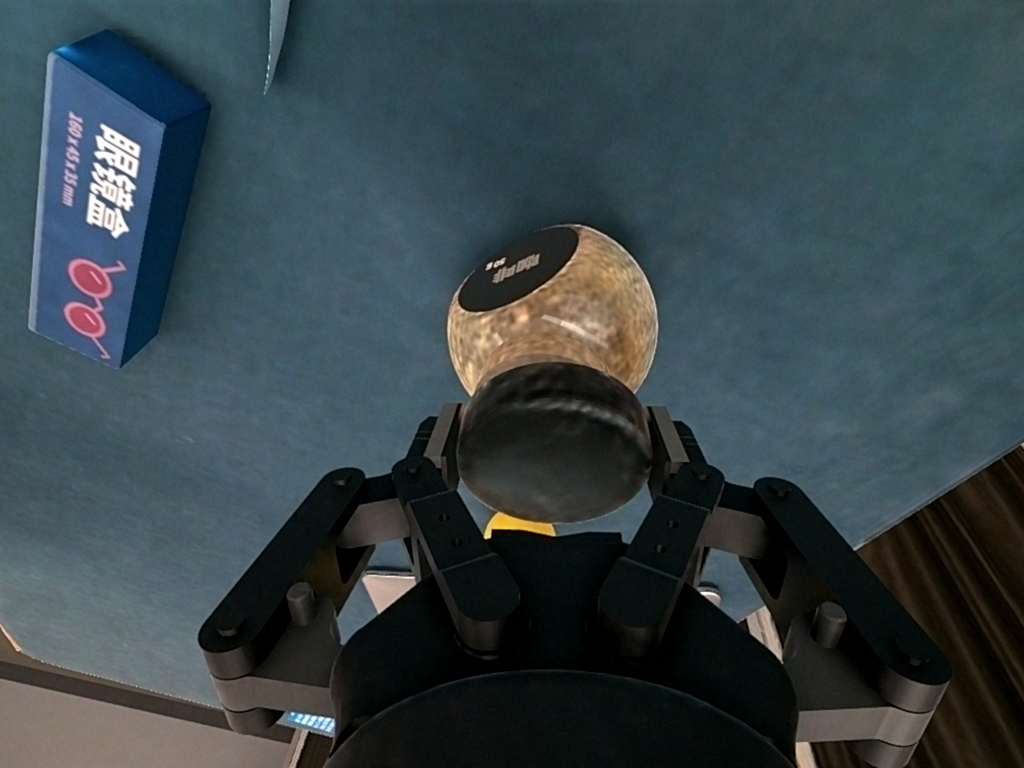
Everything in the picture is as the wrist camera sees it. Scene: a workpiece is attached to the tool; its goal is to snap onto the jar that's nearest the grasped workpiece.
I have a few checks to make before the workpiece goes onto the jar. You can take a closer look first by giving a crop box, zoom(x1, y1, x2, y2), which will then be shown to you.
zoom(440, 220, 760, 540)
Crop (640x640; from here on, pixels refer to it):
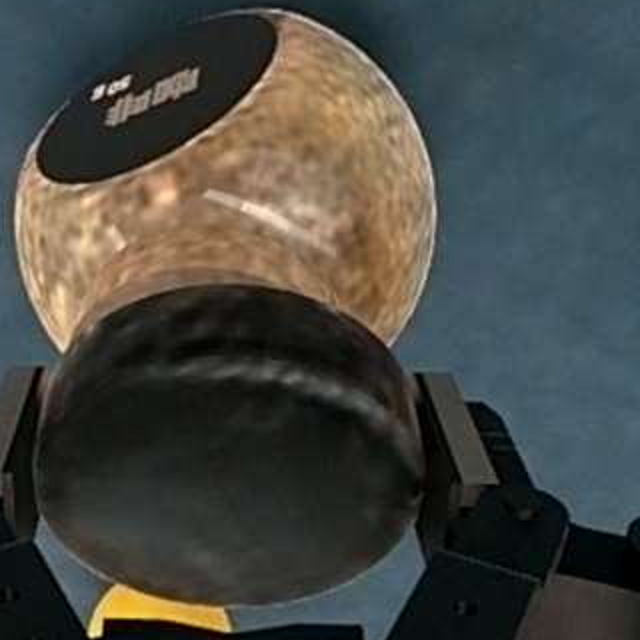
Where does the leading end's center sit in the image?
[226, 425]
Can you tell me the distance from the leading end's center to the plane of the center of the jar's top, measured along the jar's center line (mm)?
15.6
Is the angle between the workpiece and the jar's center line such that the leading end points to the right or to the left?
Left
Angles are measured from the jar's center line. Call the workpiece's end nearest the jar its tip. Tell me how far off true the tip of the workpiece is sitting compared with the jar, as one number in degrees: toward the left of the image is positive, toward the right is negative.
3°
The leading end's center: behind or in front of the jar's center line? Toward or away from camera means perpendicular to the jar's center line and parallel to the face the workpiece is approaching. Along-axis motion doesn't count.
In front
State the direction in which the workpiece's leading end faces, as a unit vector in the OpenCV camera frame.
[0.05, -0.66, 0.75]
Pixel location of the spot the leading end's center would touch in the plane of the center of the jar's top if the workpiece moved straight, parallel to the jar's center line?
[230, 366]
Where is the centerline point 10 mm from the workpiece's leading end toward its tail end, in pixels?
[226, 469]
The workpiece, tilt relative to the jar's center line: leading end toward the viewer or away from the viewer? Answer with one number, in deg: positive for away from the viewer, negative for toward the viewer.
-1
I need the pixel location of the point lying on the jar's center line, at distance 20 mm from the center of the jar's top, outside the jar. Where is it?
[198, 459]
